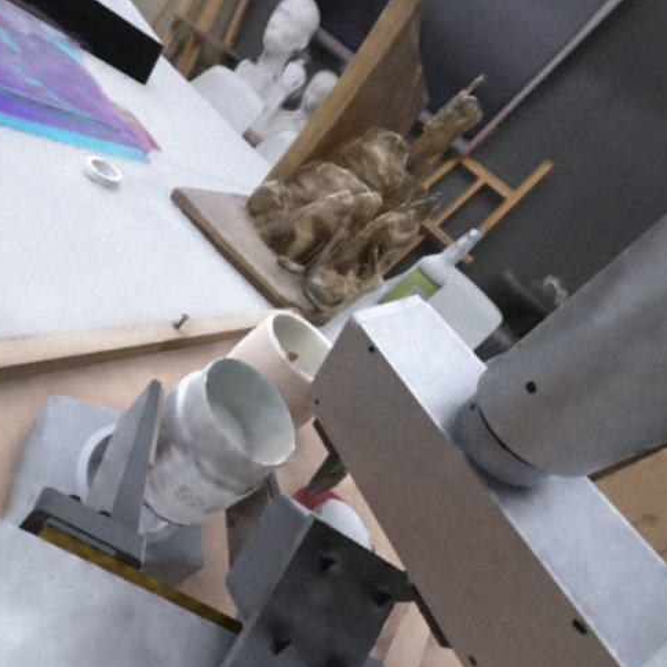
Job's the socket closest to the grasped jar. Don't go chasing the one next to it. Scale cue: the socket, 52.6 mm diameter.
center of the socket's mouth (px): (137, 477)
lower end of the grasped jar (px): (175, 465)
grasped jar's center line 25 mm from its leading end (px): (210, 438)
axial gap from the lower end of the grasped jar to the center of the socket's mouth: 38.6 mm
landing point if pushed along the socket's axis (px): (134, 504)
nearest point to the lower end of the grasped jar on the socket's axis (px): (176, 438)

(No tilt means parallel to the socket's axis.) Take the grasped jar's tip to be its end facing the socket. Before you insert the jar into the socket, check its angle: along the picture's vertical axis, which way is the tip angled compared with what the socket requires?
Up

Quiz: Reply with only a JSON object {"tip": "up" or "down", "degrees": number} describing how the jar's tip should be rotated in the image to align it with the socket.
{"tip": "down", "degrees": 4}

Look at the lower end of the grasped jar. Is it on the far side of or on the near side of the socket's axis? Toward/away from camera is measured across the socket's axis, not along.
near side

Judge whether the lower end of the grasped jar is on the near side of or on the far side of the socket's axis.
near side
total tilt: 4 deg
